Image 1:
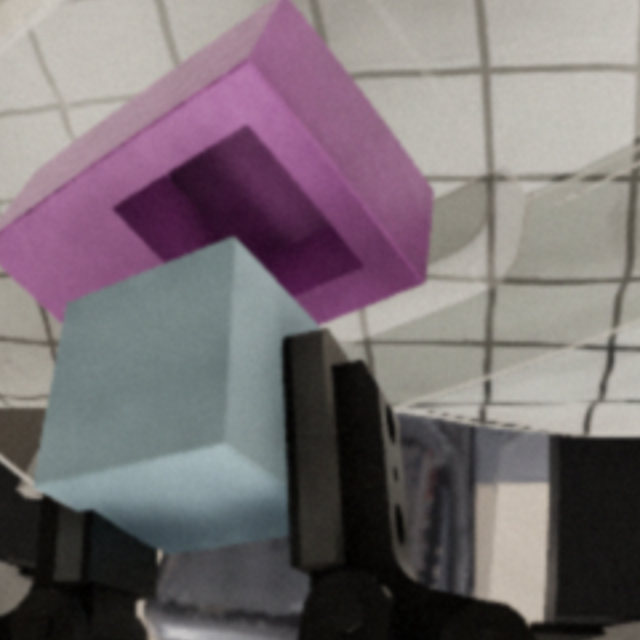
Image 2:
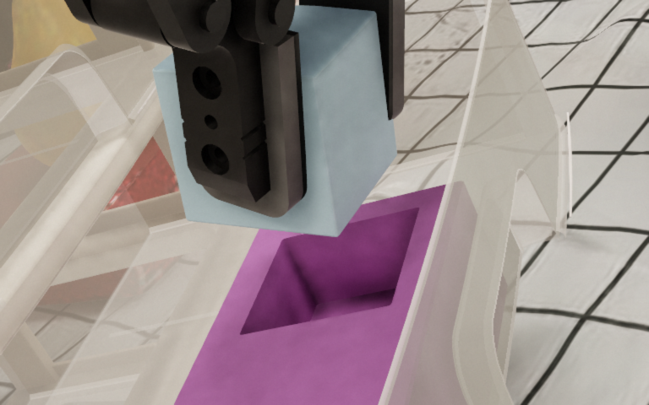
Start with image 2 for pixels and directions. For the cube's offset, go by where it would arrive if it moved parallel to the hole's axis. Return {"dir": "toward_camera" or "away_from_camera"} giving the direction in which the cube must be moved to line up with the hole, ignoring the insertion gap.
{"dir": "away_from_camera"}
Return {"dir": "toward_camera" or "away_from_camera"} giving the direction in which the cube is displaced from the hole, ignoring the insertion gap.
{"dir": "toward_camera"}
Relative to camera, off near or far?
Near
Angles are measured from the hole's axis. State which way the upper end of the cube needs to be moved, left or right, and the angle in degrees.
Left, 15 degrees
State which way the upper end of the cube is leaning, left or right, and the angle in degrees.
Right, 15 degrees
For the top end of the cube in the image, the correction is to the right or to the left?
left
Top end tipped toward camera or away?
toward
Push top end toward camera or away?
away
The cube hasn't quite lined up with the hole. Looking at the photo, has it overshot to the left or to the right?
It has overshot to the right.
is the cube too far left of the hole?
no
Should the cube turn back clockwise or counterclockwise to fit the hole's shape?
counterclockwise
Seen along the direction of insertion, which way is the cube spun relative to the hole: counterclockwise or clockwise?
It's spun clockwise.
